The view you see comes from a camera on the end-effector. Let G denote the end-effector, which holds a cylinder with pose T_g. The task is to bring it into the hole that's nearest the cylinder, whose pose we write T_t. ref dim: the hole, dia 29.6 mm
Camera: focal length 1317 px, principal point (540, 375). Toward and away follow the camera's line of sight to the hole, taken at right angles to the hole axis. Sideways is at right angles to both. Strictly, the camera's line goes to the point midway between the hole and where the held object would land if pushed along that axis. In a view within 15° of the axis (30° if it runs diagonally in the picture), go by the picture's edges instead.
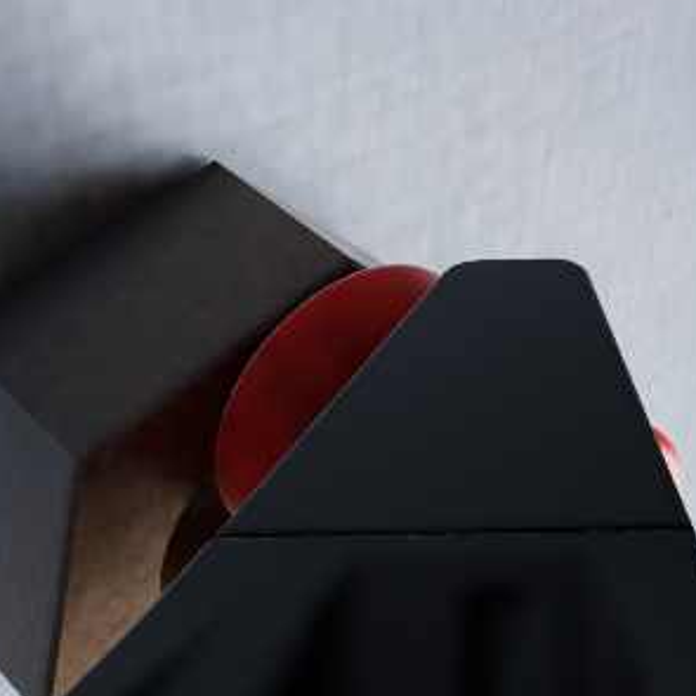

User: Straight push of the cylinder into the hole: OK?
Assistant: No. Move the cylinder 11 mm toward the bottom of the picture and 11 mm away from the viewer. Then slide it straight in.
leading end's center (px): (341, 397)
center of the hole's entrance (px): (292, 518)
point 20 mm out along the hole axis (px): (431, 643)
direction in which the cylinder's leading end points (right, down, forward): [-0.71, -0.51, 0.49]
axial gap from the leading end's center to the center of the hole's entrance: 2 mm
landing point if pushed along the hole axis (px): (323, 383)
